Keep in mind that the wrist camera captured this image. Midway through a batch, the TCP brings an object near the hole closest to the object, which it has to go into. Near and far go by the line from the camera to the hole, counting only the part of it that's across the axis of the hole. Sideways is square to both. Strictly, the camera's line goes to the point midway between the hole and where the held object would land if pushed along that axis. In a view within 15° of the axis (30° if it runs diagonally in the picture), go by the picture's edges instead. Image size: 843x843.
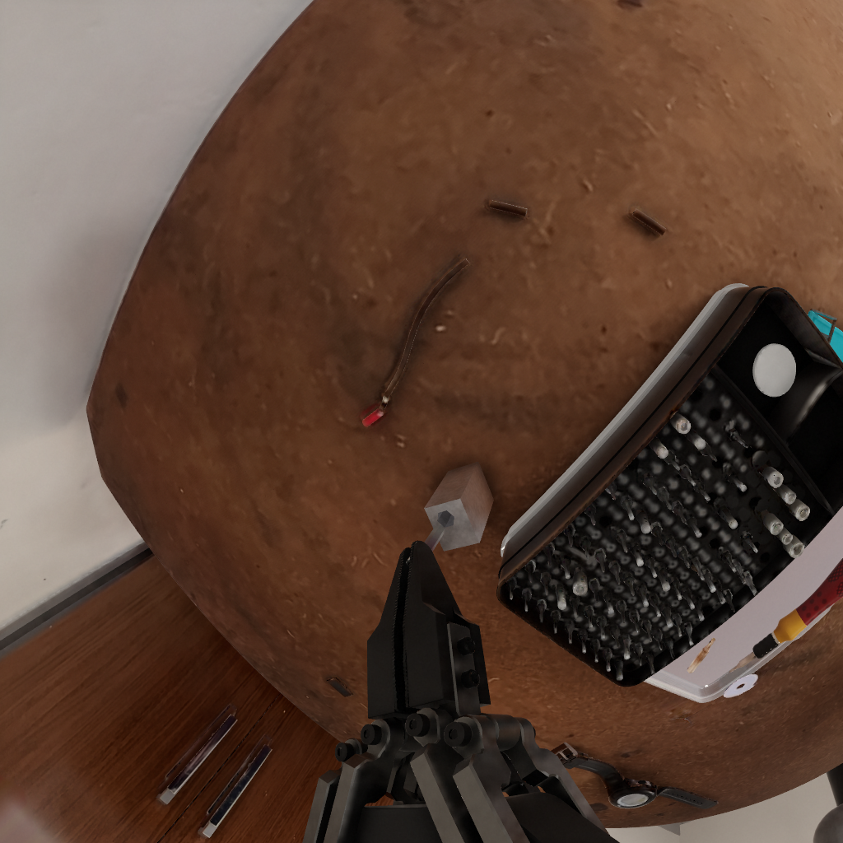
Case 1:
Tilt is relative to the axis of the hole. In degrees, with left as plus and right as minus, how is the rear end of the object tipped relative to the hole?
+3.0°
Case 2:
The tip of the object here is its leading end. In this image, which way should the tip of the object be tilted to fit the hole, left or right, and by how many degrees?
Left, 3.0 degrees
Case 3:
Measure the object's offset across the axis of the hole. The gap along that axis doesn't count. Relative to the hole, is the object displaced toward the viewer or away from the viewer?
Away from the viewer
